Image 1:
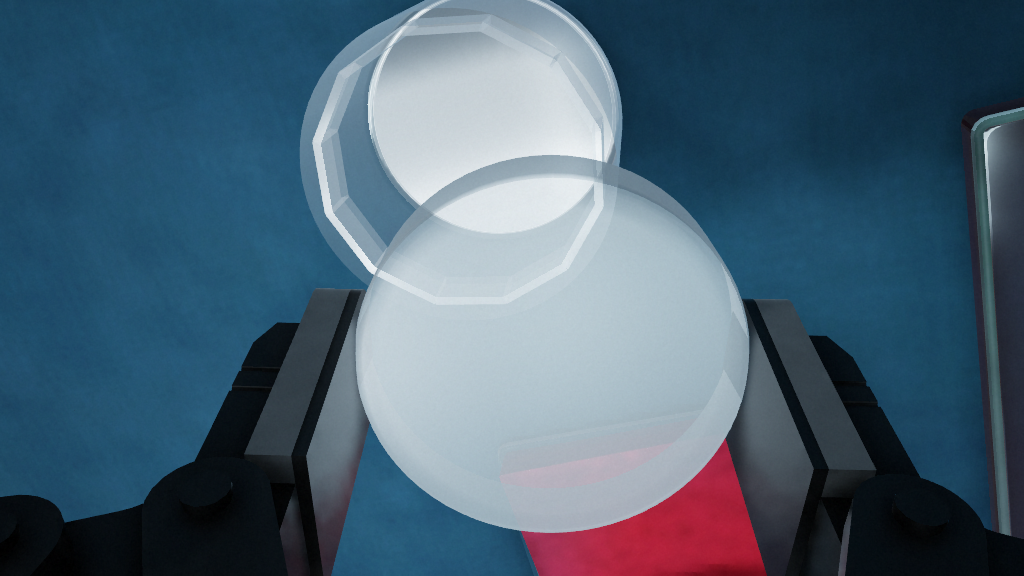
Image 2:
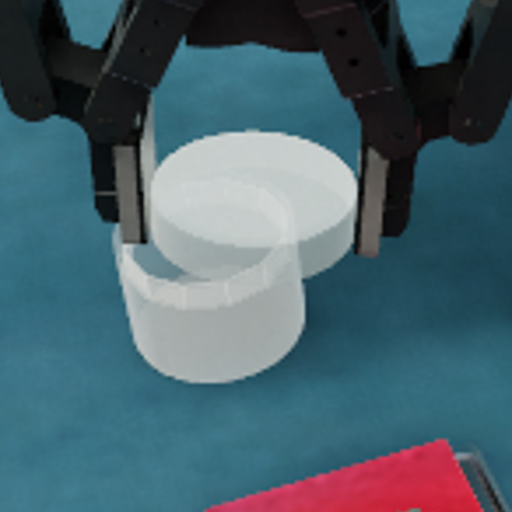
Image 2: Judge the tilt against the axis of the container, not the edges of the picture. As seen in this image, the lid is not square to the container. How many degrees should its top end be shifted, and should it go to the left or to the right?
7 degrees, to the left
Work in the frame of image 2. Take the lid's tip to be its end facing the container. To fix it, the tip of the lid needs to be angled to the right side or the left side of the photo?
It needs to be angled to the right side.
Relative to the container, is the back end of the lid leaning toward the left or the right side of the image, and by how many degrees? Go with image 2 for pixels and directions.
Toward the right side, 7 degrees
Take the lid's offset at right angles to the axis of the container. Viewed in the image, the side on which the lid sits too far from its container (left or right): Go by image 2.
Right
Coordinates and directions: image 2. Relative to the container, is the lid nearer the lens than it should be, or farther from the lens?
Nearer
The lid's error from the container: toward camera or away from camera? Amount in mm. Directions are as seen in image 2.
Toward camera, 21.1 mm.
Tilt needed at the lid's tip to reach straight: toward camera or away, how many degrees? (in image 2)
Away, 3°
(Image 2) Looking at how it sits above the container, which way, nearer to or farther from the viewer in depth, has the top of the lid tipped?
Away from the viewer
